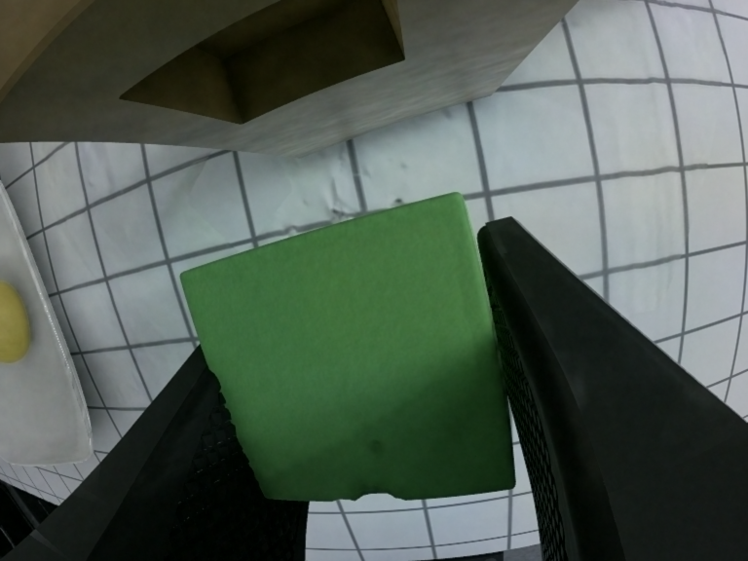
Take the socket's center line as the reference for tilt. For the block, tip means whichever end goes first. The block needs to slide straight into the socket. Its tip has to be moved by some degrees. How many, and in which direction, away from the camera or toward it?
6 degrees, toward the camera.

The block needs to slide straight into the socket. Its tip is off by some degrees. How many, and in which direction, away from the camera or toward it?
6 degrees, away from the camera.

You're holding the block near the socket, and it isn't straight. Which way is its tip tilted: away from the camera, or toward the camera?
away

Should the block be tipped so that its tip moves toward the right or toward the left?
Its tip should move toward the left.

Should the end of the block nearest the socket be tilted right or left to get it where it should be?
left
